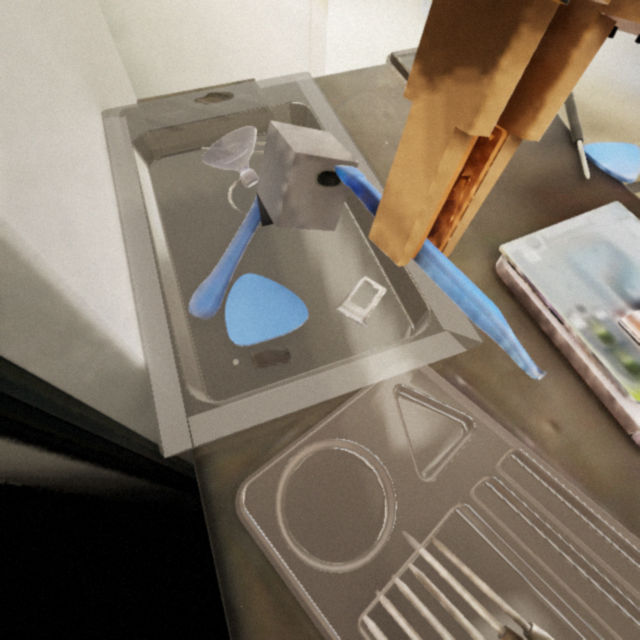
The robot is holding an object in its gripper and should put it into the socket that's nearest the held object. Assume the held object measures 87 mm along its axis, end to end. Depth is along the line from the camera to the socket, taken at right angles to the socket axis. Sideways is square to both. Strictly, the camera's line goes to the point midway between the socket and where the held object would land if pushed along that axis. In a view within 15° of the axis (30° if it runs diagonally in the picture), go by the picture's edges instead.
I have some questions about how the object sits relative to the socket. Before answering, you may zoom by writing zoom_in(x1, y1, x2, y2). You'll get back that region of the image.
zoom_in(290, 100, 400, 210)
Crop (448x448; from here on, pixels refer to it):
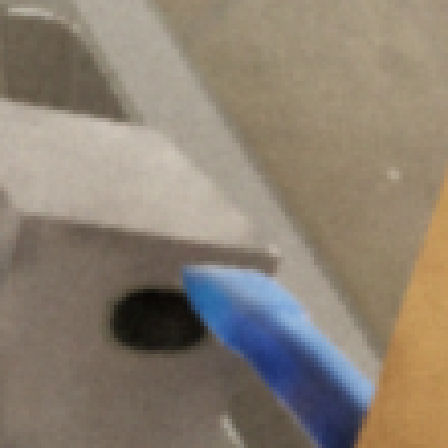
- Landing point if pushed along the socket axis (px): [180, 235]
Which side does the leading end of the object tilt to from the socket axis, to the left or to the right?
Left
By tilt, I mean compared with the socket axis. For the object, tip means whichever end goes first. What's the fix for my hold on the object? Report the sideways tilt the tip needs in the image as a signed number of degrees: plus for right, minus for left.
2°
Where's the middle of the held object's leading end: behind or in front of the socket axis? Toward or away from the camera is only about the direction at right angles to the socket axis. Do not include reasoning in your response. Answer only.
In front
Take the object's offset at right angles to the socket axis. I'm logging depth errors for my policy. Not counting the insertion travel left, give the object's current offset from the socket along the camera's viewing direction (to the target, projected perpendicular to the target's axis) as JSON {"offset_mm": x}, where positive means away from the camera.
{"offset_mm": -4.7}
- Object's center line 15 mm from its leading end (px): [318, 379]
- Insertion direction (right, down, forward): [-0.36, -0.68, 0.63]
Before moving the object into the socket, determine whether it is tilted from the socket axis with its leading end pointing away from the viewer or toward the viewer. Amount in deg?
Toward, 13 degrees
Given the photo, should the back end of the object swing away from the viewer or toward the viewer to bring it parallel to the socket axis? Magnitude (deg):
Toward, 13 degrees
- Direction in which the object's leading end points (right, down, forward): [-0.51, -0.73, 0.46]
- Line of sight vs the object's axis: 48 degrees
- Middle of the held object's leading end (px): [214, 272]
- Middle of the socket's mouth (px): [160, 321]
